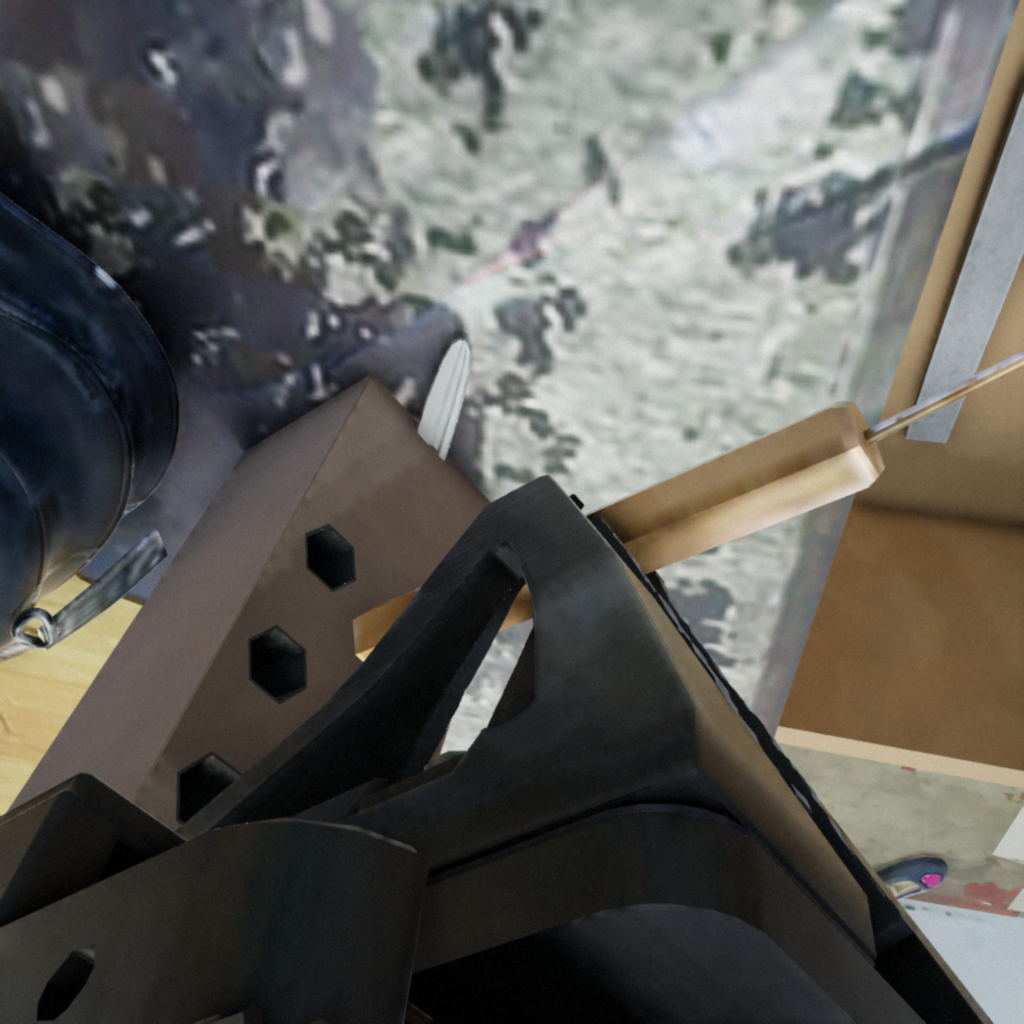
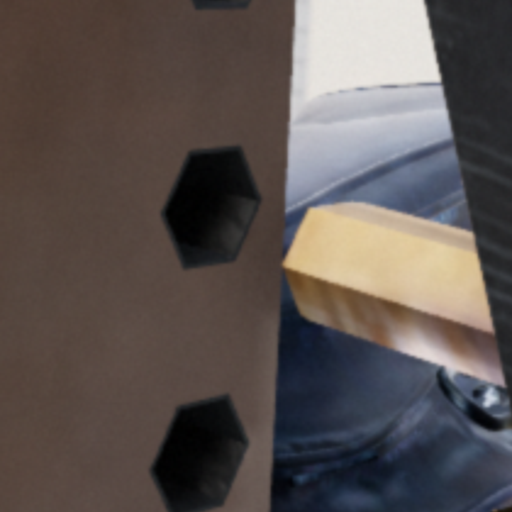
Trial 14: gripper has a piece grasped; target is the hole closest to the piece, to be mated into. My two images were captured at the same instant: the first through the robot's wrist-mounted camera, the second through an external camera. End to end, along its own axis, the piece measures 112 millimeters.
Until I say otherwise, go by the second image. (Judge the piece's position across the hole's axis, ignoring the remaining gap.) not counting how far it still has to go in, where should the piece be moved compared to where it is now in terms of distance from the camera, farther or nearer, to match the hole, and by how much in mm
farther, 3.4 mm
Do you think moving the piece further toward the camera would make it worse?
Yes
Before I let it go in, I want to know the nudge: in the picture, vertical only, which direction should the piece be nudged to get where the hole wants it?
Up
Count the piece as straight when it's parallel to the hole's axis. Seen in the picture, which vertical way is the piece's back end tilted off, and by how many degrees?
Down, 2°
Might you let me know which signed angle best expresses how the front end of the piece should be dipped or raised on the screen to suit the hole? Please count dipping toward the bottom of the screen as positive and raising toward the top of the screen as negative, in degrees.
+2°
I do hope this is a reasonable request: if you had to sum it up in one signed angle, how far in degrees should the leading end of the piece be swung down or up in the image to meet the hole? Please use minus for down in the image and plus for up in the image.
-2°
